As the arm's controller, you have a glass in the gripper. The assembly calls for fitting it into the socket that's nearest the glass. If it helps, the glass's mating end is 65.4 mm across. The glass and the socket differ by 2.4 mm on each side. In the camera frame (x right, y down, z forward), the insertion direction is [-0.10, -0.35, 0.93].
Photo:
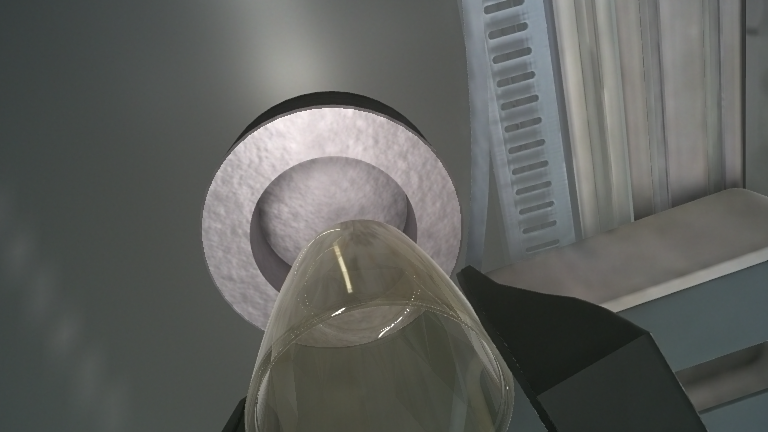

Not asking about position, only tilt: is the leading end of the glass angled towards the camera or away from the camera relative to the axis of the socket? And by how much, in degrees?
towards, 1 degree
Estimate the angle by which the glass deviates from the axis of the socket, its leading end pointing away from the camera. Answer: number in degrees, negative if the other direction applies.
-1
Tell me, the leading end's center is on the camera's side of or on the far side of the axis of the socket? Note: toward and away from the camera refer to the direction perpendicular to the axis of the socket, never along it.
far side
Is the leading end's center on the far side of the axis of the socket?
yes
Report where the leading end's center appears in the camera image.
(359, 280)
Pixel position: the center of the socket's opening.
(334, 237)
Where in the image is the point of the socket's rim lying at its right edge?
(417, 230)
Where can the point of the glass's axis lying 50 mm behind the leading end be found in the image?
(371, 353)
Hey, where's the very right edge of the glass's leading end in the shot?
(424, 273)
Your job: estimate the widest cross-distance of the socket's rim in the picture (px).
167 px
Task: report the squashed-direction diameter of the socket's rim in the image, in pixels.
154 px
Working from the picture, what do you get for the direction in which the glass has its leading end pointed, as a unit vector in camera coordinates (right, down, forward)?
[-0.12, -0.36, 0.92]
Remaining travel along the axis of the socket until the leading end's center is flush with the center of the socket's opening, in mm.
14 mm
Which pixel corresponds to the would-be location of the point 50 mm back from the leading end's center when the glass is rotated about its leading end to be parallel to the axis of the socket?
(367, 351)
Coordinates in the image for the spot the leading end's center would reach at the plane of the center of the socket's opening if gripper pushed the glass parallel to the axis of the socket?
(357, 265)
